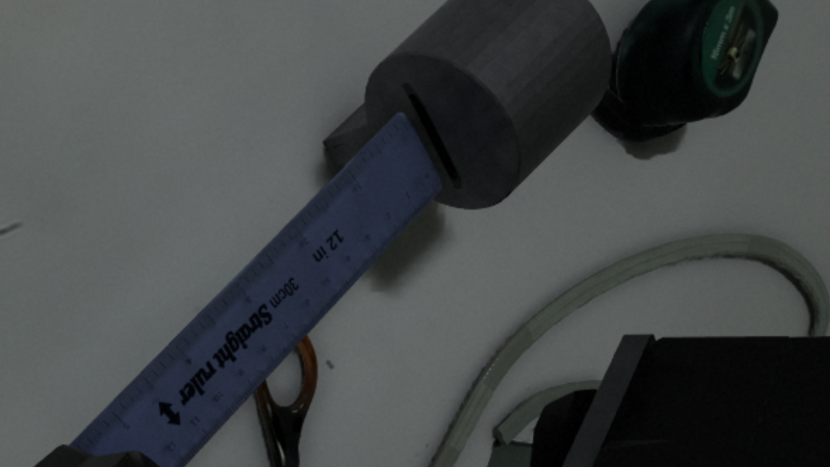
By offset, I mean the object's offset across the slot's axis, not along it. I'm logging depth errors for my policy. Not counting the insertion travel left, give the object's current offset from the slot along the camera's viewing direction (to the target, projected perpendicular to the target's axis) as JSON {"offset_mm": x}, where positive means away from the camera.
{"offset_mm": 2}
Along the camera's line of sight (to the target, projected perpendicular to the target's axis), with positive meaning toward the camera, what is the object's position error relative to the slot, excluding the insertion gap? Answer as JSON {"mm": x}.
{"mm": -2}
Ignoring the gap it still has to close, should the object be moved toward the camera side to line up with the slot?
Yes
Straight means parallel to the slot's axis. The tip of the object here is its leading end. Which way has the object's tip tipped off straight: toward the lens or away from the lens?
Away from the lens, by 4.7°.
